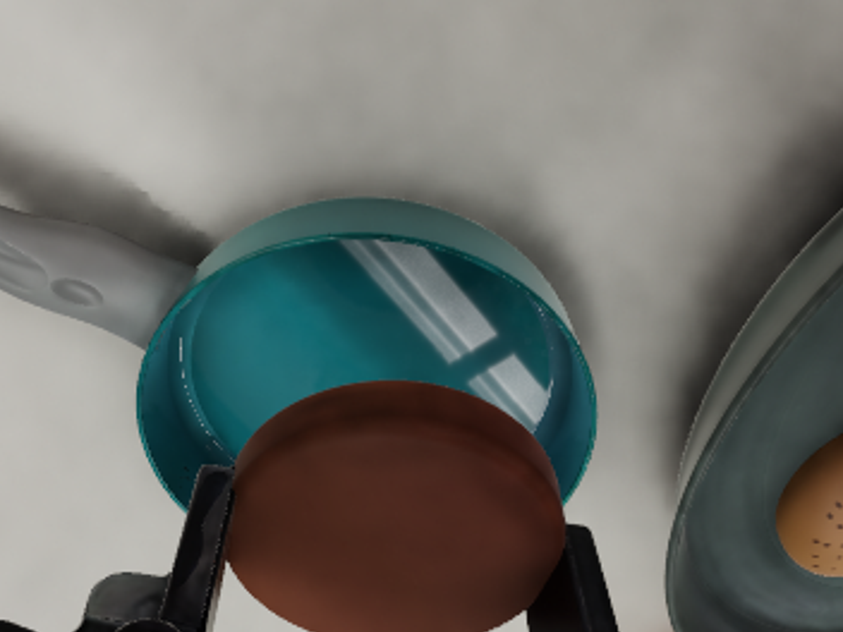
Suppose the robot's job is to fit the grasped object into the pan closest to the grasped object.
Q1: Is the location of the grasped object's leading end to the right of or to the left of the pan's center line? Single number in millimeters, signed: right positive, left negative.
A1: 8
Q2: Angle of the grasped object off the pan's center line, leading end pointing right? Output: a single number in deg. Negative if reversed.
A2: 0
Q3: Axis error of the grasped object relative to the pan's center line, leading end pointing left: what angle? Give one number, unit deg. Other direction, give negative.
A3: 0
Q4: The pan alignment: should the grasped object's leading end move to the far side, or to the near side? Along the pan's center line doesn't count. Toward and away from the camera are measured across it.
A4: Far side
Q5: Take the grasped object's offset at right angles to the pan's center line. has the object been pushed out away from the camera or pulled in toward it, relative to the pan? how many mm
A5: pulled in toward the camera, 16 mm
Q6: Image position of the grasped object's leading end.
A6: [396, 506]
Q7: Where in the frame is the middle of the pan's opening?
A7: [363, 444]
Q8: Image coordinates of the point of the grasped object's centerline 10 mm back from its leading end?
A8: [395, 545]
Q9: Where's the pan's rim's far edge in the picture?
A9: [359, 583]
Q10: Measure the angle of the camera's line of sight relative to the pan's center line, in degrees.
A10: 43
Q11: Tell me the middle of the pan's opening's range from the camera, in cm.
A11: 18.7 cm
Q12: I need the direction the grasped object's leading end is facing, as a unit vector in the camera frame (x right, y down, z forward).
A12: [0.04, -0.59, 0.80]
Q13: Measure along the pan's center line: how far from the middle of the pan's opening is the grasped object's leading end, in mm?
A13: 35 mm
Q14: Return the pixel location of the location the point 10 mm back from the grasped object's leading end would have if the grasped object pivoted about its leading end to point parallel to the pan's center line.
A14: [395, 545]
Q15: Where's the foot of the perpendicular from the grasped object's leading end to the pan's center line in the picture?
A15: [355, 557]
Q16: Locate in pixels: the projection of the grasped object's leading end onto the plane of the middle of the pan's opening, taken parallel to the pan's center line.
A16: [398, 393]
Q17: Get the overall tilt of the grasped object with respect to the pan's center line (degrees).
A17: 0
